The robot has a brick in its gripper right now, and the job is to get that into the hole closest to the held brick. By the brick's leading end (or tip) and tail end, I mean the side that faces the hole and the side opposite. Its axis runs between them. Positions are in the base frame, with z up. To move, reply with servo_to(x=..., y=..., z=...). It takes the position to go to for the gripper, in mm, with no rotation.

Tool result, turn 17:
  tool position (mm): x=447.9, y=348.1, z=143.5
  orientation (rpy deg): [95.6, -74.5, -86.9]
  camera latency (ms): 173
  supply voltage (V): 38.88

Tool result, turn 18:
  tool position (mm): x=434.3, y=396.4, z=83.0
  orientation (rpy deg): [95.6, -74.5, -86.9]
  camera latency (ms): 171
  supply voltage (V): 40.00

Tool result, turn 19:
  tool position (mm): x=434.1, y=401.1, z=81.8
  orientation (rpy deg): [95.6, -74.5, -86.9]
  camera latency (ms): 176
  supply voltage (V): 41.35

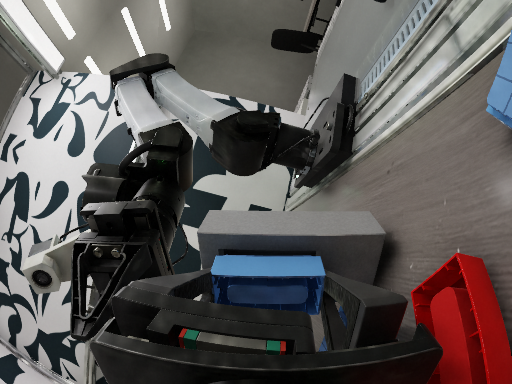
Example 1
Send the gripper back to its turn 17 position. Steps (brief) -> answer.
Now at x=434.1, y=401.1, z=81.8
Move by x=13.8, y=-53.0, z=61.7
x: 434.1 + 13.8 = 447.9
y: 401.1 - 53.0 = 348.1
z: 81.8 + 61.7 = 143.5
=> servo_to(x=447.9, y=348.1, z=143.5)
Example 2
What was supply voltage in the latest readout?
41.35 V
